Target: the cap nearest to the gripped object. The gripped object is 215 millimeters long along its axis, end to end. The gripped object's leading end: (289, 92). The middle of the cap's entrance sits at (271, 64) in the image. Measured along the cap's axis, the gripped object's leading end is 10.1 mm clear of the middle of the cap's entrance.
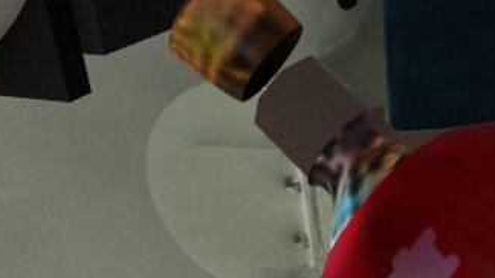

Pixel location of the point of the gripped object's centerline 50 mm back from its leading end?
(423, 223)
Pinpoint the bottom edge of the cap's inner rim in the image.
(242, 100)
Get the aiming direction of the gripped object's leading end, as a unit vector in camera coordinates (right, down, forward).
[-0.69, -0.68, 0.24]
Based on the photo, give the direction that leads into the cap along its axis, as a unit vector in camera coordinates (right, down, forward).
[-0.77, -0.63, -0.05]
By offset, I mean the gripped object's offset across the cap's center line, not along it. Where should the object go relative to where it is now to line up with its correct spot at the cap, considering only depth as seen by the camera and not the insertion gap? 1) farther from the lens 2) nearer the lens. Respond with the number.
1
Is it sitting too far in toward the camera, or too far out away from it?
Too far in toward the camera
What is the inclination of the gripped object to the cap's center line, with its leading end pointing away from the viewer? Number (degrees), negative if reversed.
17
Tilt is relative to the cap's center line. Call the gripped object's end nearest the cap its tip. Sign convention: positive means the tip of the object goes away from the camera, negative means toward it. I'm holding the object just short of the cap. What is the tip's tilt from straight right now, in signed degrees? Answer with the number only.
17
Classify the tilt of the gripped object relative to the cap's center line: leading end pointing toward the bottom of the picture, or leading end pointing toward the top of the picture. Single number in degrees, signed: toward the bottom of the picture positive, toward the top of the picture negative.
-5
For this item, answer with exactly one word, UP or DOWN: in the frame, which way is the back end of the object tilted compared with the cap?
DOWN
